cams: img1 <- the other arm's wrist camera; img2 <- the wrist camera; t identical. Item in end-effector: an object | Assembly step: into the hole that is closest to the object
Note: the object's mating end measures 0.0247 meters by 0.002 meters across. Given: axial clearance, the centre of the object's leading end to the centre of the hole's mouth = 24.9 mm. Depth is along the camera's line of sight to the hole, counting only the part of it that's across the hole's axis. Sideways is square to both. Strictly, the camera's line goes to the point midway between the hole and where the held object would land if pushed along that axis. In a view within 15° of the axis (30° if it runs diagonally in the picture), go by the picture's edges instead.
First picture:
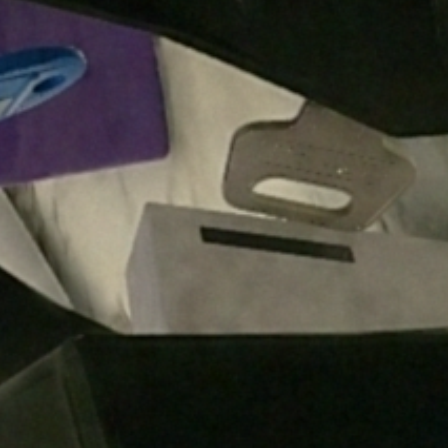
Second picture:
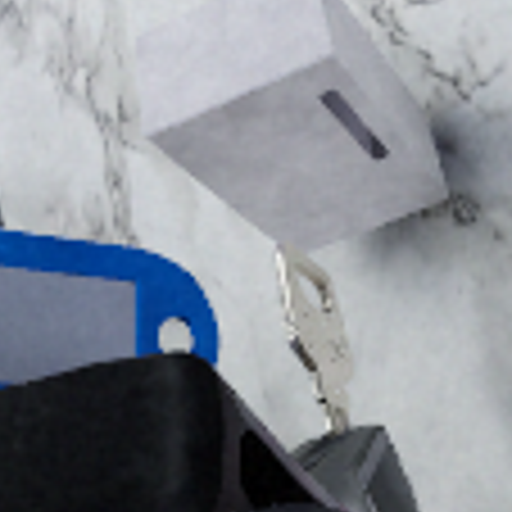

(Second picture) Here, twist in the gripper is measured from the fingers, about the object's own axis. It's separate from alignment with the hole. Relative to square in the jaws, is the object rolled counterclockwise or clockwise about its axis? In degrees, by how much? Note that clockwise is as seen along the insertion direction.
Counterclockwise, 1°
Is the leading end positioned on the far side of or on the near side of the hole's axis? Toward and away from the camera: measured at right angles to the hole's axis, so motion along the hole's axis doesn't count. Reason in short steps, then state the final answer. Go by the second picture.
The second picture: leading end at x=302, y=257, hole at x=356, y=127
The first picture: leading end at x=288, y=216, hole at x=275, y=244
Let g be the gap along the axis, d the offset away from the second picture's camera, and s the offset to the right in the second picture
s ≈ -13.9 mm
In the second picture it looks 19.0 mm out along the axis: 0.83 g + 0.56 d + 0.03 s = 19.0
In the first picture it looks 0.2 mm across the axis (right is positive): 0.98 d - 0.18 s = 0.2
Solving: g = 25.0 mm, d = -2.3 mm
Answer: Near side
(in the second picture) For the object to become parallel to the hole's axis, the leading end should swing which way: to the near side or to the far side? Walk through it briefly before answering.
If it were straight, the object would be seen about 63° from end-on
It's seen about 67° from end-on
Its back end leans 67 - 63 = 4° to the far side, so its leading end points to the near side
Answer: Far side
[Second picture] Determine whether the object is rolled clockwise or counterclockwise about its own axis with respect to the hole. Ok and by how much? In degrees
Clockwise, 3°
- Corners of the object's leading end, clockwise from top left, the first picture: x=219, y=196, x=356, y=225, x=359, y=237, x=221, y=207
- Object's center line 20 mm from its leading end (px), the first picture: x=333, y=138
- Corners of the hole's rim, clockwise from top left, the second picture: x=316, y=96, x=335, y=88, x=391, y=154, x=374, y=161
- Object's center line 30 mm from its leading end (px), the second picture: x=339, y=428
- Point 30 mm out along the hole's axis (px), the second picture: x=391, y=272
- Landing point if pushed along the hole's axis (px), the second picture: x=279, y=136
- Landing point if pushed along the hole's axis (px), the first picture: x=252, y=303
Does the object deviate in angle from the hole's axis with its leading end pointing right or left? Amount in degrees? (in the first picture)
Left, 4°
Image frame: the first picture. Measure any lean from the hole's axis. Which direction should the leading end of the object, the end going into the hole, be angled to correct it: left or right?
right
